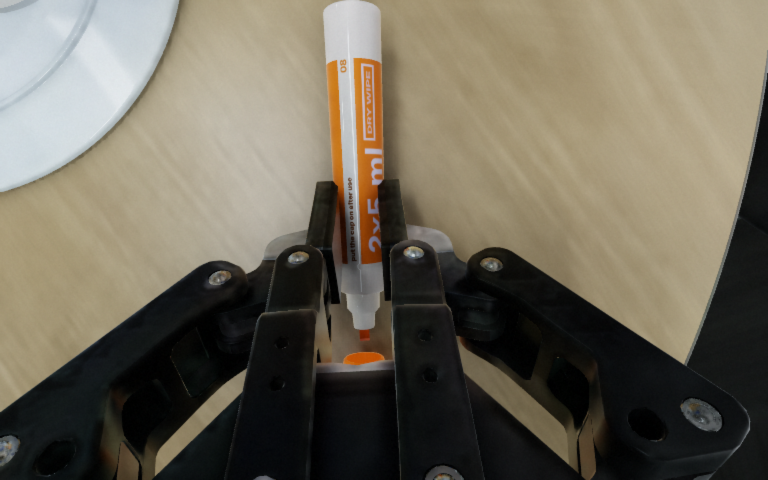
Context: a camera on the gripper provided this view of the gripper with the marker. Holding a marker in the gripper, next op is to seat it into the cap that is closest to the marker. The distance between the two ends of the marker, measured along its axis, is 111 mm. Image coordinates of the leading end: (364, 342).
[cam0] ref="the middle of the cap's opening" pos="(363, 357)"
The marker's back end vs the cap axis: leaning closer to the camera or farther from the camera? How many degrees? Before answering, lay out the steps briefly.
If it were straight, the marker would be seen about 75° from end-on
It's seen about 70° from end-on
Its back end leans 75 - 70 = 5° closer to the camera, so its leading end points farther from the camera
So: Closer, 5°
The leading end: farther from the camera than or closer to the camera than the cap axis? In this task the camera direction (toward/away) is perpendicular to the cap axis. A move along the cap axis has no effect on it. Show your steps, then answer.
Leading end at (364, 342), cap at (363, 357)
Gap along the axis ≈ 7.7 mm
Pushed straight in, it lands at (365, 363)
Its miss has a component of 6.1 px closer to the camera
Scale that way ≈ 0.84 px/mm
Offset = 6.1 / 0.84 = 7.3 mm
So: Closer
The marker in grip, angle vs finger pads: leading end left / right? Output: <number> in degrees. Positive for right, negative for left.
-1
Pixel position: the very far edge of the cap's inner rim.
(363, 352)
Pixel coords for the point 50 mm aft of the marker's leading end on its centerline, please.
(359, 200)
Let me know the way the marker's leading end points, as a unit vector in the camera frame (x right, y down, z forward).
[0.03, 0.99, 0.11]
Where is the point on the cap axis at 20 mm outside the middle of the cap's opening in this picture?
(362, 303)
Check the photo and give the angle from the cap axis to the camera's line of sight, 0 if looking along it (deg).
73°
